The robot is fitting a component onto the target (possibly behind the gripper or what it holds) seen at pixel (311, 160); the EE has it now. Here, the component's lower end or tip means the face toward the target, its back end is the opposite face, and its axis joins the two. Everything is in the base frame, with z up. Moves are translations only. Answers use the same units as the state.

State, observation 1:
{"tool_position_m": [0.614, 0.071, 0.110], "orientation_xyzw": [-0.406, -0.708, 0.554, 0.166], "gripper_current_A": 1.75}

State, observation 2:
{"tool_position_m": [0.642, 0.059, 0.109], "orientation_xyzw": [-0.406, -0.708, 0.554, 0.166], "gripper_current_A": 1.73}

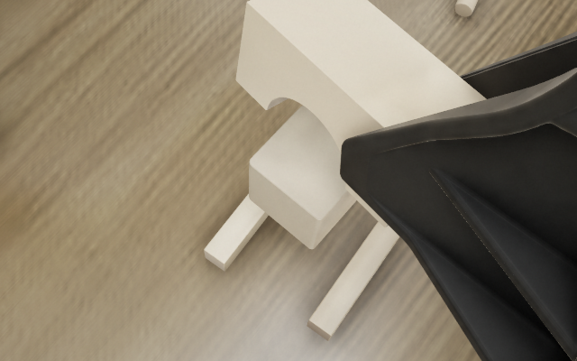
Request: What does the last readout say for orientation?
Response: [-0.406, -0.708, 0.554, 0.166]
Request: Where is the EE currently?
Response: [0.642, 0.059, 0.109]
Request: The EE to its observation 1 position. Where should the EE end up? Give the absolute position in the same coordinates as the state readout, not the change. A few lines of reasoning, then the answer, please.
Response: Now at [0.642, 0.059, 0.109]
Move by [-0.028, 0.012, 0.001]
x: 0.642 - 0.028 = 0.614
y: 0.059 + 0.012 = 0.071
z: 0.109 + 0.001 = 0.110
Answer: [0.614, 0.071, 0.110]
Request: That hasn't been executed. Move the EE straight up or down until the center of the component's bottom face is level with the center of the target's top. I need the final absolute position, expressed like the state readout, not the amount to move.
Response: [0.642, 0.059, 0.082]
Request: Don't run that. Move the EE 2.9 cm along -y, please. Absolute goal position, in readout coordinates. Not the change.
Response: [0.642, 0.030, 0.109]
